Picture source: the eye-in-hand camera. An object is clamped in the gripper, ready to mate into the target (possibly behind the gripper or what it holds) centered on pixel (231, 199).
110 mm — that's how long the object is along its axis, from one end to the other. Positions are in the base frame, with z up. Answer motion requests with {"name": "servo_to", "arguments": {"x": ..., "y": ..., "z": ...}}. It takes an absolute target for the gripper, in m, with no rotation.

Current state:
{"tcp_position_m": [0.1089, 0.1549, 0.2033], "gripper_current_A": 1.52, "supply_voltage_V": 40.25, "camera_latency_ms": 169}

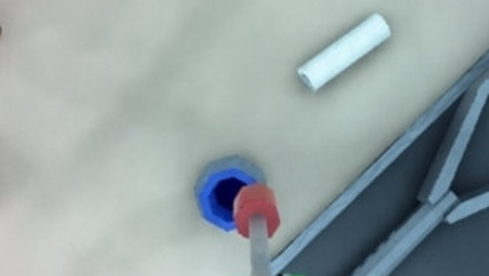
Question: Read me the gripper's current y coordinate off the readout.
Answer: 0.1549 m

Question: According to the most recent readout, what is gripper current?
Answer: 1.52 A
